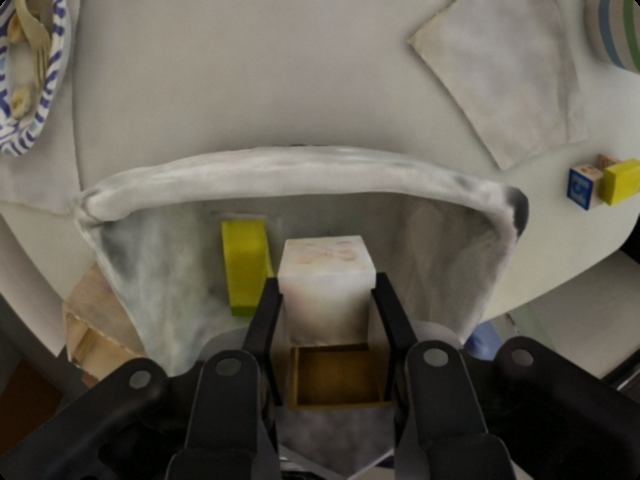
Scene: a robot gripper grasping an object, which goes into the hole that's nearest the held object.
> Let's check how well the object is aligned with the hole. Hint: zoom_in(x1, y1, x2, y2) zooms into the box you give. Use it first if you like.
zoom_in(250, 250, 480, 480)
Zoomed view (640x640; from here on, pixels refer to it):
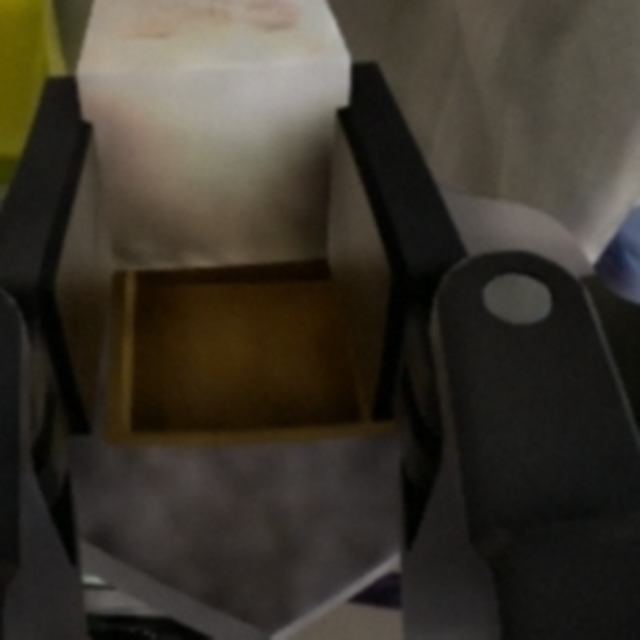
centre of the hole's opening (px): (250, 318)
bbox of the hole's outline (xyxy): [120, 217, 393, 431]

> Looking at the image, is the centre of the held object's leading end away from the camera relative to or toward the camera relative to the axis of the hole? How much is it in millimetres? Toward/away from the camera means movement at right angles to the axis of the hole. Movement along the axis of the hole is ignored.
11.9 mm away

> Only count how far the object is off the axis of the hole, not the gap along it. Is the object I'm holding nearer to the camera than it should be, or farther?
It's farther than it should be.
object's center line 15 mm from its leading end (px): (213, 103)

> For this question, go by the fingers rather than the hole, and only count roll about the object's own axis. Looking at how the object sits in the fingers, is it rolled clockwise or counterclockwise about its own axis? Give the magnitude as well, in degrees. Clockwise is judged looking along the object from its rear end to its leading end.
0°

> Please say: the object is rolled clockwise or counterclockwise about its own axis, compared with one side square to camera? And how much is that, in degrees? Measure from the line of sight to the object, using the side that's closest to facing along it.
1° counterclockwise

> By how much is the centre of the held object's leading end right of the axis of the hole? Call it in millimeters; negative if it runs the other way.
-5.6

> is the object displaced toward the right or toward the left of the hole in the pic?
toward the left
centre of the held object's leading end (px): (217, 196)

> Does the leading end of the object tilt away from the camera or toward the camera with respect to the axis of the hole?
toward

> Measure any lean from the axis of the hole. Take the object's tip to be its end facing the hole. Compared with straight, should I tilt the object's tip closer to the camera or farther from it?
Farther from the camera.
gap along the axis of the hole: 11.9 mm
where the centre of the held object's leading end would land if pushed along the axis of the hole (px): (215, 247)
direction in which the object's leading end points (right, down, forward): [0.05, 0.93, 0.37]
